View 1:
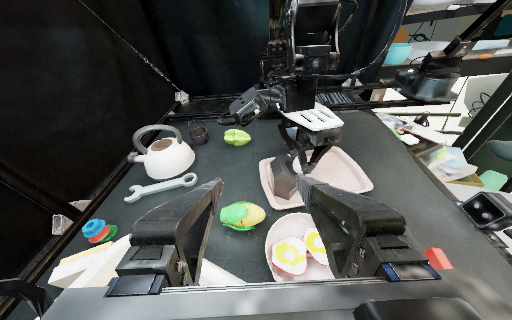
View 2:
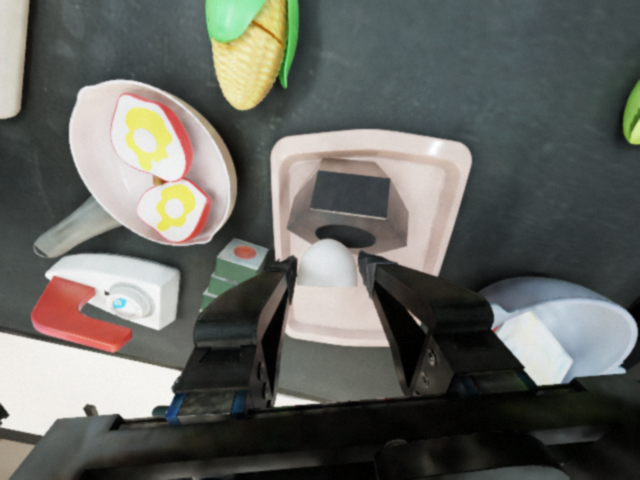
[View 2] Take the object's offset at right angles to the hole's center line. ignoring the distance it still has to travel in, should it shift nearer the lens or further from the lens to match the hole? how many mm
further from the lens, 3.4 mm
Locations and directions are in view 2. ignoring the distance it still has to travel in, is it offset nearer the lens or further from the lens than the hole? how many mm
nearer the lens, 3.4 mm
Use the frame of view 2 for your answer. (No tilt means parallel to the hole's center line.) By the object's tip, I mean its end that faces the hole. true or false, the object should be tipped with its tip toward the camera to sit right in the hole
false
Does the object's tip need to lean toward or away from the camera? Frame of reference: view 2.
It needs to lean away from the camera.
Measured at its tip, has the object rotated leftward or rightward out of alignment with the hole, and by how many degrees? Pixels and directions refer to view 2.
Leftward, 7.9°
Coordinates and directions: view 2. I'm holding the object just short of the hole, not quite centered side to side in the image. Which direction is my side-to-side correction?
Rightward.
